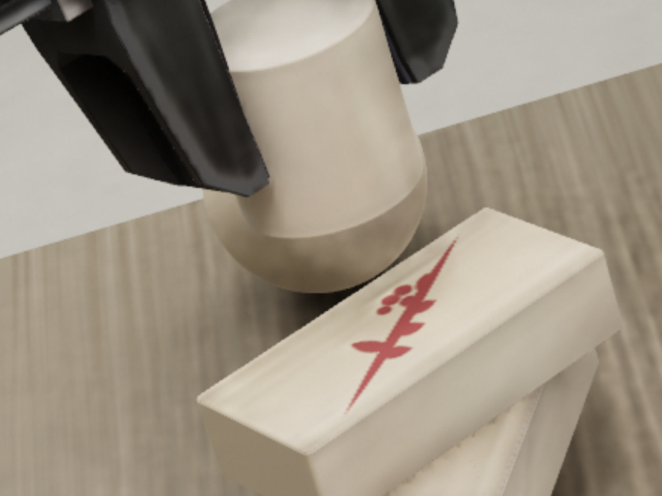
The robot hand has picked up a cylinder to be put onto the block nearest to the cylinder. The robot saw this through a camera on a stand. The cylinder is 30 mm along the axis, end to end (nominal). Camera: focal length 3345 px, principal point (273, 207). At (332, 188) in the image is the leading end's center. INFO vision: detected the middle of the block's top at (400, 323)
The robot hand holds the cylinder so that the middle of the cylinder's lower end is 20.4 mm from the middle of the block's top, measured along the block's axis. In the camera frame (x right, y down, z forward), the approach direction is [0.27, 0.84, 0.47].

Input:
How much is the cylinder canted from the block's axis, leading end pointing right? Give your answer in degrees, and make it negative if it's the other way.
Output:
0
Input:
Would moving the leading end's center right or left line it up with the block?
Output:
right
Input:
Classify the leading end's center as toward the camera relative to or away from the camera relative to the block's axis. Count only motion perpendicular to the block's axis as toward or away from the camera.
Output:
away
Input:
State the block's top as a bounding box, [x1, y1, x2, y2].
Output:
[192, 204, 606, 453]
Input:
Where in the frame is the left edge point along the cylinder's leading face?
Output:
(241, 216)
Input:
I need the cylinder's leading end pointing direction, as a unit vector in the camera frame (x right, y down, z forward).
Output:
[0.27, 0.85, 0.46]
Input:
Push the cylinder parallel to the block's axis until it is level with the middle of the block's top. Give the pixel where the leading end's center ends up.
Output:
(365, 298)
